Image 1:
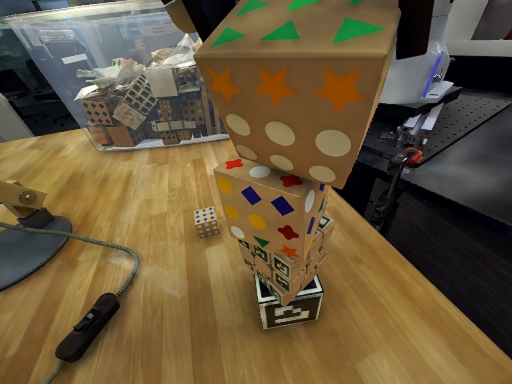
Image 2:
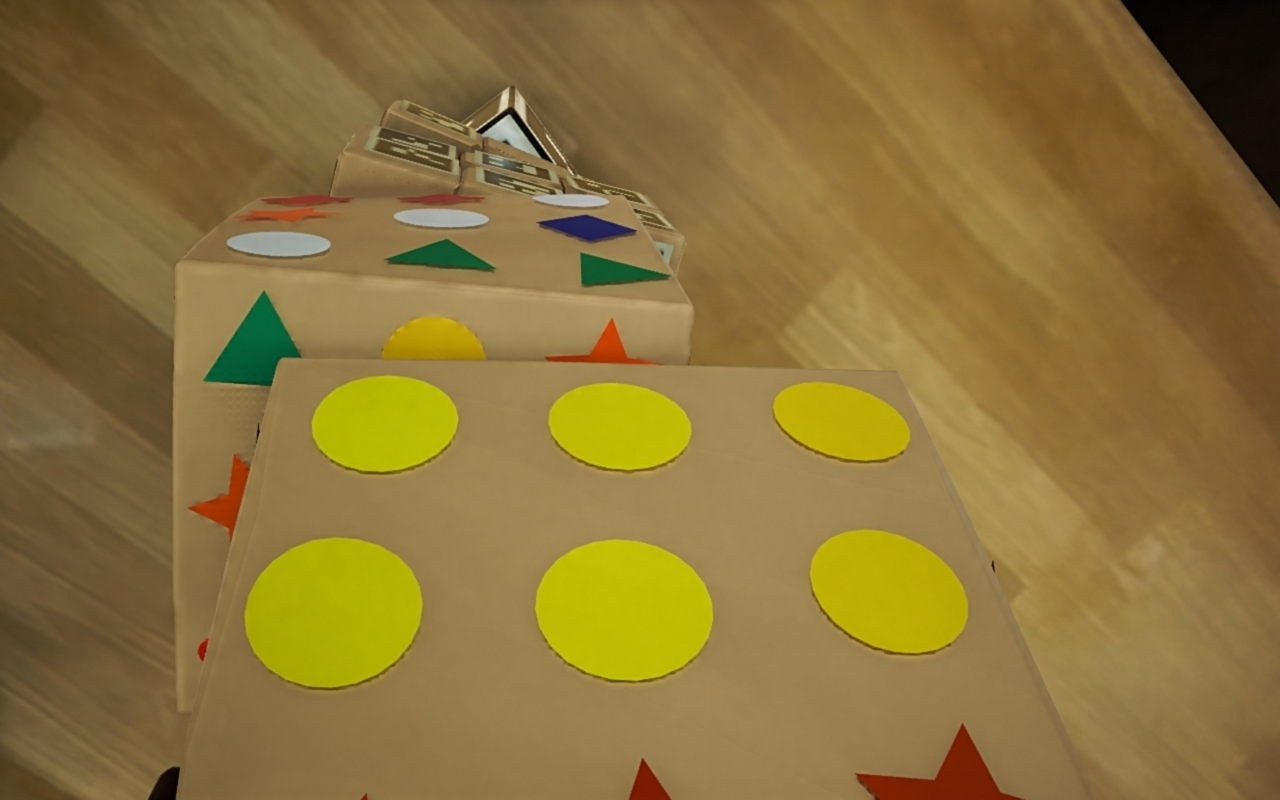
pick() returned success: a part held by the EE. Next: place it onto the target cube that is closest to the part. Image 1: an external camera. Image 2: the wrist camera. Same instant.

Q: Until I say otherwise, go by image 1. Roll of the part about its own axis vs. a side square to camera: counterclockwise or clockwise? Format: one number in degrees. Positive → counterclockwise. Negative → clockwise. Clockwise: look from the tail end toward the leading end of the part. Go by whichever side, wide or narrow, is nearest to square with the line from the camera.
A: -23
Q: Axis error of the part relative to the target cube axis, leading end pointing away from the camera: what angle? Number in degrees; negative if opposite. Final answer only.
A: 22
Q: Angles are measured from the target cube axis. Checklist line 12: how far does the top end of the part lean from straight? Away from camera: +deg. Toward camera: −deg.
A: -22°
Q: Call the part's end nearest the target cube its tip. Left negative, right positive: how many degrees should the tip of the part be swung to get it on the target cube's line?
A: -5°
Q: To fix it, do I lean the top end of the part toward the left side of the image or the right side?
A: Right side
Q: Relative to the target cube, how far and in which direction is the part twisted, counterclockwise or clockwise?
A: It's twisted 2° counterclockwise.
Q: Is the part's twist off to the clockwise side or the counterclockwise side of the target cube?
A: counterclockwise
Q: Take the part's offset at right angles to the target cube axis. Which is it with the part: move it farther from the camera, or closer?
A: Move it farther from the camera, 3 mm.
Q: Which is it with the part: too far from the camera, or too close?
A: Too close to the camera, 3 mm.
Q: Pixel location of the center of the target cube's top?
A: (277, 156)
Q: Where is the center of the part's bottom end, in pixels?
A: (307, 133)
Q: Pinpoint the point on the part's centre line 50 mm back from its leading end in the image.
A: (304, 24)
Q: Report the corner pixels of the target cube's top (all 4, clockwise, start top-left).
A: (211, 167), (263, 132), (339, 145), (300, 196)
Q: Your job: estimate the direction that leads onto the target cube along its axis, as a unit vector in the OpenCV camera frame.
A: [0.09, 0.78, 0.61]
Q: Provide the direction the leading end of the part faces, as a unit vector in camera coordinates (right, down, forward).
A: [0.22, 0.50, 0.84]
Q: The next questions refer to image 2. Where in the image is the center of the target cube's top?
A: (424, 523)
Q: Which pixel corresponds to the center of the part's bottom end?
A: (575, 561)
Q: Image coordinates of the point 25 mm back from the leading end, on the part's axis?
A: (601, 781)
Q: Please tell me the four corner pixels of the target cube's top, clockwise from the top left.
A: (164, 260), (698, 309), (638, 739), (172, 720)
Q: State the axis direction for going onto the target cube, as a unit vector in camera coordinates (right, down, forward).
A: [-0.10, -0.34, 0.94]
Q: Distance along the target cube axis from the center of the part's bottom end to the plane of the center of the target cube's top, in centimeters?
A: 1.6 cm
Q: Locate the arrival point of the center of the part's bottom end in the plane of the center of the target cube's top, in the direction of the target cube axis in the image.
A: (569, 498)
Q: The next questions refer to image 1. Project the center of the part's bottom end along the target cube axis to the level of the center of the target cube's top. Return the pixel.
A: (305, 158)
